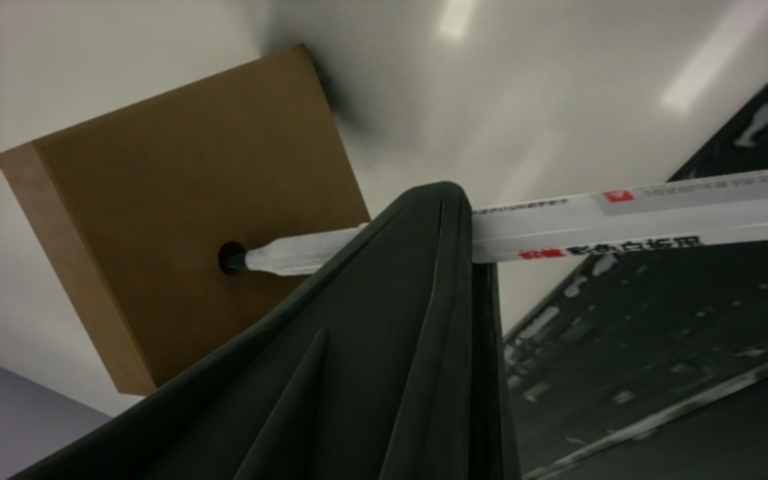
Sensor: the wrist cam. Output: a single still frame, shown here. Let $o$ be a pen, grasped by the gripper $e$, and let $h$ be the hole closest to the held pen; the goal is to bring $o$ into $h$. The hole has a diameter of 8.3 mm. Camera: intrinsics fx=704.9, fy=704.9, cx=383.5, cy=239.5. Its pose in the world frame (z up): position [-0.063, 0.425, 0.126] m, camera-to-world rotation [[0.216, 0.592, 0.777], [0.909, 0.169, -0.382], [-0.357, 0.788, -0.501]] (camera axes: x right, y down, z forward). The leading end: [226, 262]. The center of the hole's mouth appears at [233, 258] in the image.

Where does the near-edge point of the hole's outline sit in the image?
[217, 260]
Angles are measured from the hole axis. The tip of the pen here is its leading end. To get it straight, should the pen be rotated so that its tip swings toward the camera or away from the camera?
Away from the camera
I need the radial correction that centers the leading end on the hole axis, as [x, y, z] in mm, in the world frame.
[1.4, 0.6, -2.4]
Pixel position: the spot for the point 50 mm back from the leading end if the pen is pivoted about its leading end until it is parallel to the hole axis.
[395, 247]
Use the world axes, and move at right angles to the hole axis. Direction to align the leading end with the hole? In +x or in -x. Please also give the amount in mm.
+x, 1 mm
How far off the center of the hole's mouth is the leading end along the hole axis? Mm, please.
1 mm
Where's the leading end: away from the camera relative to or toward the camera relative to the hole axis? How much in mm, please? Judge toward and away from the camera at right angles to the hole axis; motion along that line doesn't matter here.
toward, 3 mm
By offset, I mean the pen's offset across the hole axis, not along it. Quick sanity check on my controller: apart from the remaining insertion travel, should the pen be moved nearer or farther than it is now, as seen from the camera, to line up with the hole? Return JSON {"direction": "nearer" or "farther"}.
{"direction": "farther"}
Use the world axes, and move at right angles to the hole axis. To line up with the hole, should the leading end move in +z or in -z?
-z
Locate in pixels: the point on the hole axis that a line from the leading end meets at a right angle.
[236, 258]
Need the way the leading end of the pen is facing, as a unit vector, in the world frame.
[0.21, -0.96, 0.17]
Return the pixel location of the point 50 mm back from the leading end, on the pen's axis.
[430, 241]
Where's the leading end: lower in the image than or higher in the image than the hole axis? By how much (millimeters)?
lower, 1 mm
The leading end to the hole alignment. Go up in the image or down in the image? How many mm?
up, 1 mm
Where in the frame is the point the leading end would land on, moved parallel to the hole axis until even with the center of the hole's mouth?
[223, 263]
